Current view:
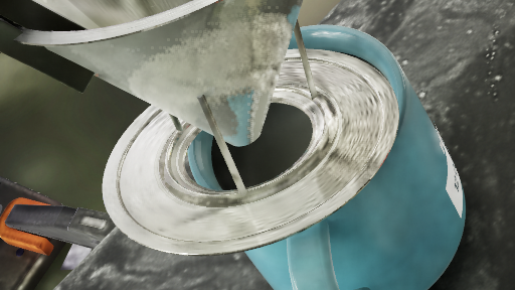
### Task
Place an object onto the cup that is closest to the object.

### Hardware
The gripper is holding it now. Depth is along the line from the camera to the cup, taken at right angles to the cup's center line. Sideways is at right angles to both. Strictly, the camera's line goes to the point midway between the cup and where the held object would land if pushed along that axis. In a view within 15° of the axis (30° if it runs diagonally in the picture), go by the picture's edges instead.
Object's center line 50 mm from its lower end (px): [197, 18]
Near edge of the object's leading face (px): [308, 231]
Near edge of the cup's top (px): [345, 192]
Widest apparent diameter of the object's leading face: 309 px
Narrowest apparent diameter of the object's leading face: 182 px
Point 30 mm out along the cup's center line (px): [259, 62]
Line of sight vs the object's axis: 54°
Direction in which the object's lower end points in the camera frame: [0.29, 0.75, 0.59]
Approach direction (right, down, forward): [0.38, 0.55, 0.75]
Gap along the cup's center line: 20.0 mm
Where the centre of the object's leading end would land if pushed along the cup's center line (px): [271, 179]
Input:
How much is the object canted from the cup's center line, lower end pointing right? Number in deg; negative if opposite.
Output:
-10
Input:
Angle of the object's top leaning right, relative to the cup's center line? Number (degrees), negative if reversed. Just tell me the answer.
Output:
10
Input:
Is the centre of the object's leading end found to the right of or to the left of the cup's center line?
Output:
Left
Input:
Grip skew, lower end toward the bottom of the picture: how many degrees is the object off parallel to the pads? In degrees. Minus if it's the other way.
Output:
32
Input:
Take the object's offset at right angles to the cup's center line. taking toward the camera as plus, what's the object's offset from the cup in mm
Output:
+19.1 mm
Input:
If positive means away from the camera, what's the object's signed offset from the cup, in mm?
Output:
-19.1 mm
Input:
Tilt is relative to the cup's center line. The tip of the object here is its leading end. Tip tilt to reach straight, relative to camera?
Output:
12° away from the camera.
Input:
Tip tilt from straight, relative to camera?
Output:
12° toward the camera.
